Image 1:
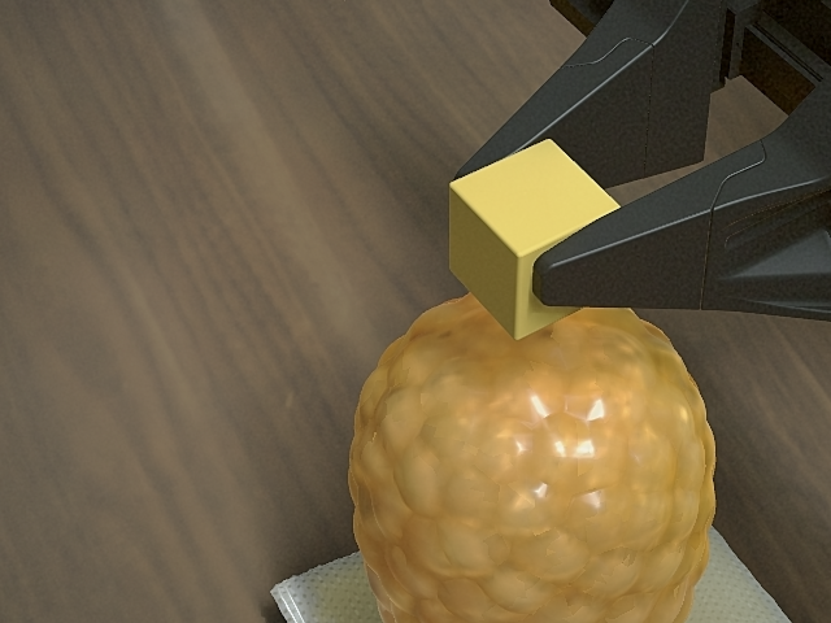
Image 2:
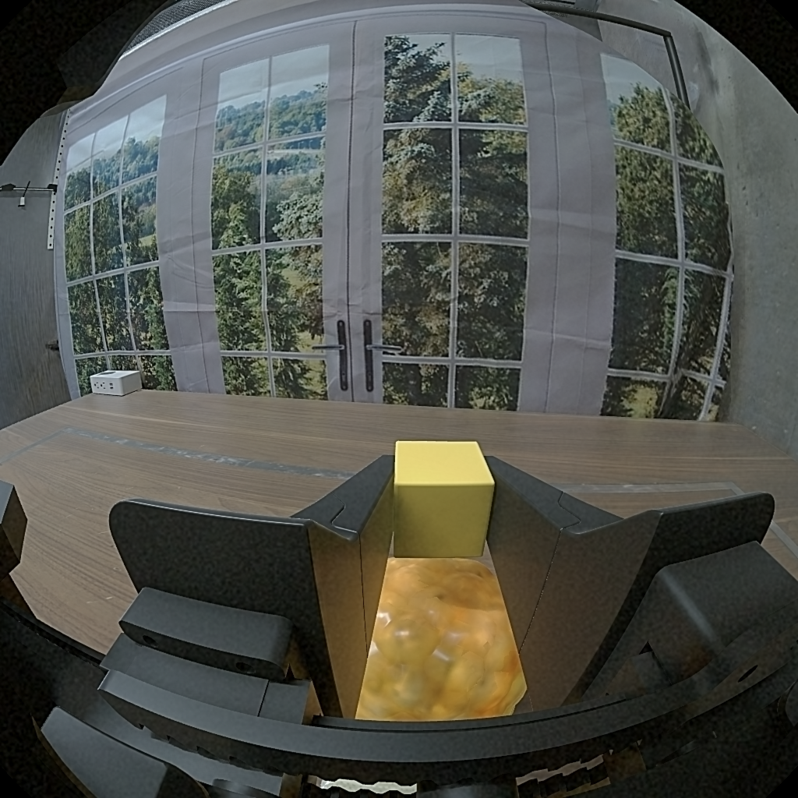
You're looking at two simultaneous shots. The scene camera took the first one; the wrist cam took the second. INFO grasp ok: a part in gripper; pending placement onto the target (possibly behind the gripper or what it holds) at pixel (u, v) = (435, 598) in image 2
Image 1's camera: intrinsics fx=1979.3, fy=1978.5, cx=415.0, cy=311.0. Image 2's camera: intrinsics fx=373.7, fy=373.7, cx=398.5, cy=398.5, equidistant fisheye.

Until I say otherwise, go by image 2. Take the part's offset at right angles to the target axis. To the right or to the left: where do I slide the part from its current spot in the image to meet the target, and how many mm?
To the right, 1.6 mm

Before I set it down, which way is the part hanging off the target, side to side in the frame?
Left

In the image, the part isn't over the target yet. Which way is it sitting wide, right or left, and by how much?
Left, 1.6 mm

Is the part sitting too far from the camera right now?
Yes

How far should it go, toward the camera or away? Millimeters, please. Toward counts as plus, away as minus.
+6.7 mm
